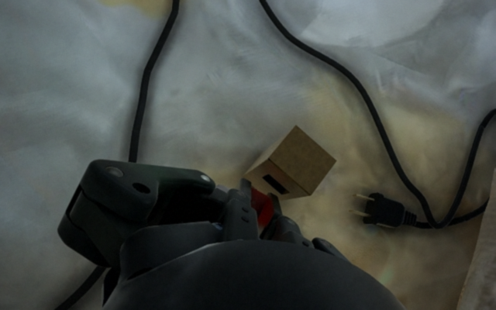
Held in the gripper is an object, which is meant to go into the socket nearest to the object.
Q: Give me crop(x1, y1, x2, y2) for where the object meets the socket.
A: crop(220, 140, 320, 240)
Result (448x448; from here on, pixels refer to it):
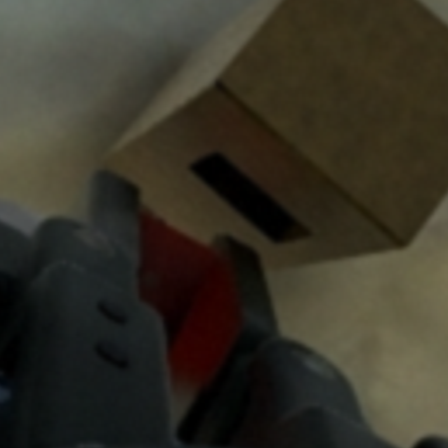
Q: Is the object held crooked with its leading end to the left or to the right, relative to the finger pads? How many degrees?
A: 1° left
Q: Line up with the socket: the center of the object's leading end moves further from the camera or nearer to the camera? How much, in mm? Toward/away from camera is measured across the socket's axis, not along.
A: 6.5 mm nearer
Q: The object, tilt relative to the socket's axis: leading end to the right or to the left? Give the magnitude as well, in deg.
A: 12° left
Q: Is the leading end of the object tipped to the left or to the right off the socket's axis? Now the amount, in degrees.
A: 12° left
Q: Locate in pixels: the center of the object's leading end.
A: (163, 233)
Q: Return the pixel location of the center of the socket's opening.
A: (247, 199)
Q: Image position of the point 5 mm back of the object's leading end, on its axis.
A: (147, 265)
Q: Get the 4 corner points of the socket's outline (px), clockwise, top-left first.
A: (185, 166), (217, 149), (315, 235), (275, 244)
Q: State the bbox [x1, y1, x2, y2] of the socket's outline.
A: [185, 149, 315, 244]
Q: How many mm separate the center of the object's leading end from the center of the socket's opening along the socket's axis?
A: 9.8 mm
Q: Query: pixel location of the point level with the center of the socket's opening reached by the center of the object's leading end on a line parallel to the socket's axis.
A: (205, 181)
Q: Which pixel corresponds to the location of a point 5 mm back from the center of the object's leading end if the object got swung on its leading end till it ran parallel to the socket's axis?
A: (140, 260)
